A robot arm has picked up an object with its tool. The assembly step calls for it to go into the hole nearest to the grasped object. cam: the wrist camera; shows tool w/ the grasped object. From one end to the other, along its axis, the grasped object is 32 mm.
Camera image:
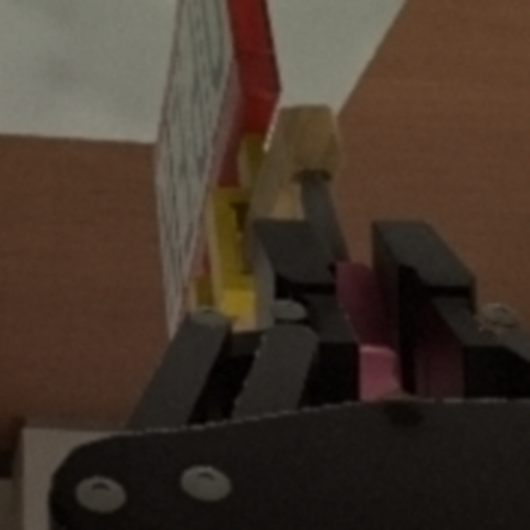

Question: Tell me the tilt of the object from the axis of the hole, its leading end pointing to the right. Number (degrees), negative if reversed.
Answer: -4
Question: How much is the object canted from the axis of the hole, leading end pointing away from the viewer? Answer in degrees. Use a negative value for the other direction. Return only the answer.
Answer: 13
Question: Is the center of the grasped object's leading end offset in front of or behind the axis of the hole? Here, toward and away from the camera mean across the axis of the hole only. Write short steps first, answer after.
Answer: Leading end at [309, 172], hole at [310, 177]
Gap along the axis ≈ 0.8 mm
Pushed straight in, it lands at [309, 168]
Its miss has a component of 9.5 px toward the viewer
Scale that way ≈ 2.65 px/mm
Offset = 9.5 / 2.65 = 3.6 mm
So: In front
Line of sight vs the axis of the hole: 67°
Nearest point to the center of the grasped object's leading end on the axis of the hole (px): [311, 182]
